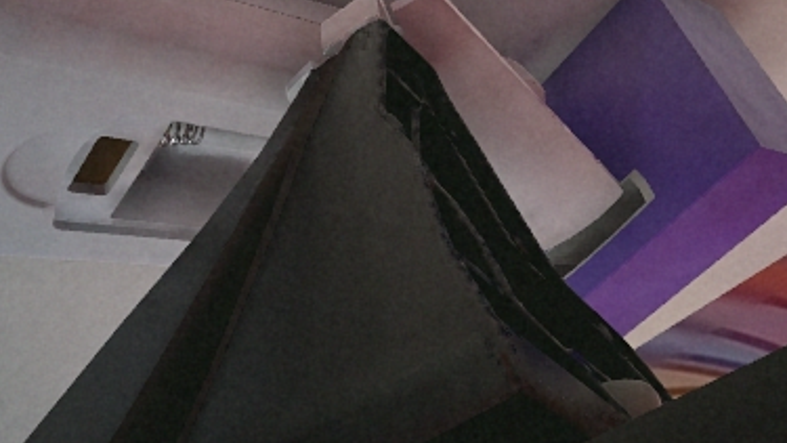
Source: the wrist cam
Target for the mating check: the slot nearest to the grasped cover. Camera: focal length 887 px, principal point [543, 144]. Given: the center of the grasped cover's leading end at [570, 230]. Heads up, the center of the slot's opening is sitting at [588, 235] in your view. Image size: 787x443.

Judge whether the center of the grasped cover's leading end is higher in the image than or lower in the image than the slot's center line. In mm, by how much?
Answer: 1 mm higher
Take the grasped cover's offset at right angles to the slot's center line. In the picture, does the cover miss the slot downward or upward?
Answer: It misses upward in the picture.
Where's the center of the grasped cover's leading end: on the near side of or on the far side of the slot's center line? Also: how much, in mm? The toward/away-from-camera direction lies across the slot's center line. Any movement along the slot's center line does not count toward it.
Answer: 0 mm
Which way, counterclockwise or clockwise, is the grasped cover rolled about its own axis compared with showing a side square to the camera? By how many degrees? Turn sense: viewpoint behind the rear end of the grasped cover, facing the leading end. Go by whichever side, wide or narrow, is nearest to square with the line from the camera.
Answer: 21° clockwise
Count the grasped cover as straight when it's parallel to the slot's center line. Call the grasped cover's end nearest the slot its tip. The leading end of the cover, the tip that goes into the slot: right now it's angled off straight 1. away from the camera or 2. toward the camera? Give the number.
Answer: 1
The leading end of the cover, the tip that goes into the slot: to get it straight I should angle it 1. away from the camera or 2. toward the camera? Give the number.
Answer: 2
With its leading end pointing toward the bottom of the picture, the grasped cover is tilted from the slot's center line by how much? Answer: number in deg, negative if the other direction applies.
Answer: +21
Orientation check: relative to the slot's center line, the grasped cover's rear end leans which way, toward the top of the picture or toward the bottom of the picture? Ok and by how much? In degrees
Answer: 21° up
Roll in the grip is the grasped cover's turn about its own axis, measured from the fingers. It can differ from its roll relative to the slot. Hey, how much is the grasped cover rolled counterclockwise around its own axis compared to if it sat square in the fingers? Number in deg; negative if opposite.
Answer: +3
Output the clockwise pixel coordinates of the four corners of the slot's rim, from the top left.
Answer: [534, 265], [631, 175], [647, 203], [547, 293]
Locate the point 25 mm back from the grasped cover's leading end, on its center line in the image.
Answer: [499, 166]
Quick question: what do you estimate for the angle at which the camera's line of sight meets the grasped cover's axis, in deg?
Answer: 38
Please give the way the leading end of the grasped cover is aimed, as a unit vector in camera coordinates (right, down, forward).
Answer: [0.48, 0.48, 0.73]
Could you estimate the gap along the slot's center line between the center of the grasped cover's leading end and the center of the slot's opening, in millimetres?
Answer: 5
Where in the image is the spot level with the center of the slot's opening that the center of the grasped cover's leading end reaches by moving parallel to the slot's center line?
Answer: [588, 232]
